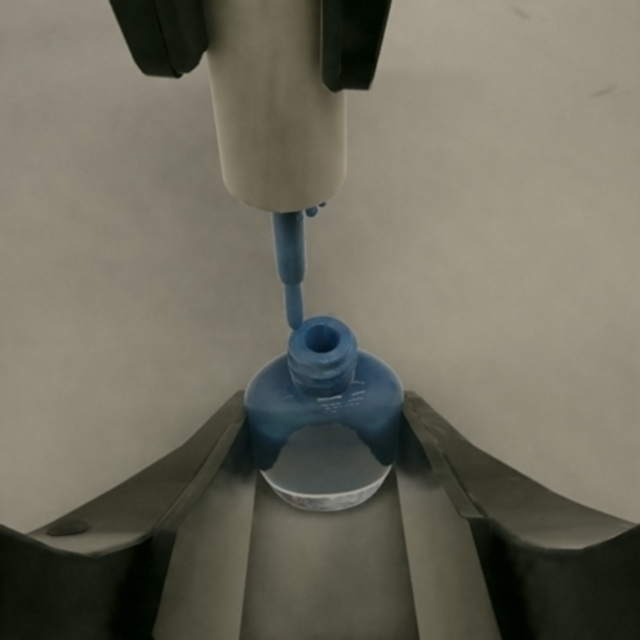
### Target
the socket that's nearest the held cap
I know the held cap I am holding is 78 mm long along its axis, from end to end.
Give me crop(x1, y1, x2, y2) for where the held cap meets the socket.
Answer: crop(230, 200, 400, 370)
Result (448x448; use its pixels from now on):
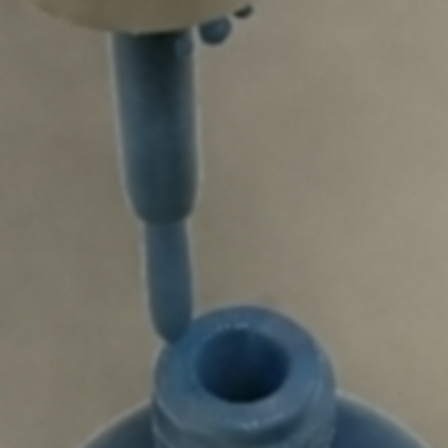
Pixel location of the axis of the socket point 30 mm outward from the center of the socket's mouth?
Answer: [235, 26]
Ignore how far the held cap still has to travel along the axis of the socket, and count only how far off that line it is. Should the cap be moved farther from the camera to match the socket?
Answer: No
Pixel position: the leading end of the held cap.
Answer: [172, 336]
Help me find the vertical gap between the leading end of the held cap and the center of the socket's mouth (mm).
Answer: 2 mm
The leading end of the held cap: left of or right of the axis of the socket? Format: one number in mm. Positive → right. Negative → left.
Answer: -5
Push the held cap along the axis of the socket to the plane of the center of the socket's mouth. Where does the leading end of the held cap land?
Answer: [173, 351]
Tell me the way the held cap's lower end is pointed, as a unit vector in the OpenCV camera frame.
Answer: [0.01, 0.62, 0.78]
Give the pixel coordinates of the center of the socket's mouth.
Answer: [242, 364]
